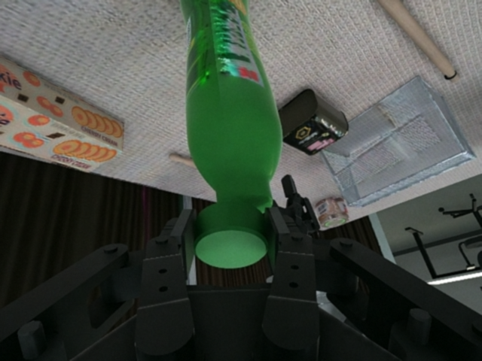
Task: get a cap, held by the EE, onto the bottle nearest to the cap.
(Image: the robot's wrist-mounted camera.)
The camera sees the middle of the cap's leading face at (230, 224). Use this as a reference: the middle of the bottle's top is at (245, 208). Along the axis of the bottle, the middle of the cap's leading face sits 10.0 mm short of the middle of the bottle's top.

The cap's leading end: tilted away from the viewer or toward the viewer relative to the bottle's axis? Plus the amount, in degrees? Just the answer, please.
17° away
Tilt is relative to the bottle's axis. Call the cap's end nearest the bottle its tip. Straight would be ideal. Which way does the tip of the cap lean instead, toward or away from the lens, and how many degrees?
Away from the lens, 17°
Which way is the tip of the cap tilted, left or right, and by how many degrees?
Right, 5 degrees
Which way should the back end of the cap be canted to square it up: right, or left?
It should be canted right.
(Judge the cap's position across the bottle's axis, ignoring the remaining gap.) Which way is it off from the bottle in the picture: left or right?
Left
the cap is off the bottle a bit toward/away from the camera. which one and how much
toward, 3.9 mm
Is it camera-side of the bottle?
Yes.
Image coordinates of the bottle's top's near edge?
(245, 196)
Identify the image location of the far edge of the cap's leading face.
(233, 243)
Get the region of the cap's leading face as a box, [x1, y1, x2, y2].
[195, 201, 265, 243]
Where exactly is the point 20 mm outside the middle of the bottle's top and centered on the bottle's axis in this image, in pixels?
(250, 240)
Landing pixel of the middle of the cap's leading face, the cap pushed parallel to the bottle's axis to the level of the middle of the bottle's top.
(228, 208)
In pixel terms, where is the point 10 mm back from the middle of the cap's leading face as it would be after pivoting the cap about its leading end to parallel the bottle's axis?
(232, 241)
